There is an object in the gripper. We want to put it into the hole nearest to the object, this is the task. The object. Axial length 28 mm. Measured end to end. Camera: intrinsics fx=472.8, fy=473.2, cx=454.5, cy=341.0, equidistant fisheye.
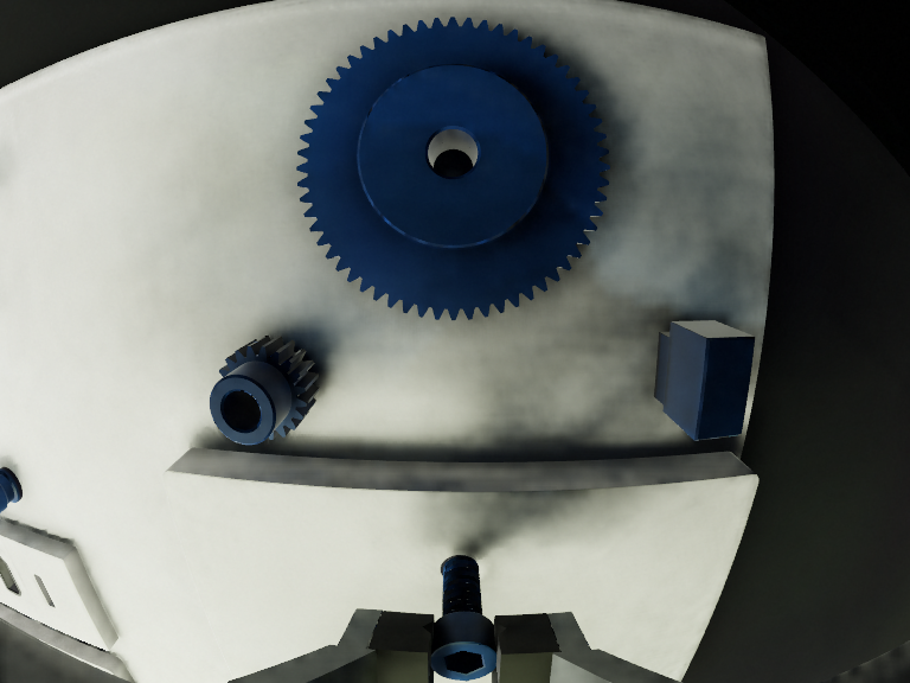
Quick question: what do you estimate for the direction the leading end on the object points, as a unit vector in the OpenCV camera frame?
[-0.01, -0.23, 0.97]

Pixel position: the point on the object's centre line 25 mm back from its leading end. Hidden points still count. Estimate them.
(463, 650)

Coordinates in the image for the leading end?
(460, 567)

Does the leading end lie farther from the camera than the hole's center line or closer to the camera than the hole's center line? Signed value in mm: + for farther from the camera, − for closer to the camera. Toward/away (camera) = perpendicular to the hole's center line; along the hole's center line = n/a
-4.3

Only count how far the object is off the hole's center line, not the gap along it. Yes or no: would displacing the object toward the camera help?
No

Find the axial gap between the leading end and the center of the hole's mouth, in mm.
4.3 mm

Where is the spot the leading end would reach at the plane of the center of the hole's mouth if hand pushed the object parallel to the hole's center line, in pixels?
(460, 556)

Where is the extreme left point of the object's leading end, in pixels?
(442, 568)
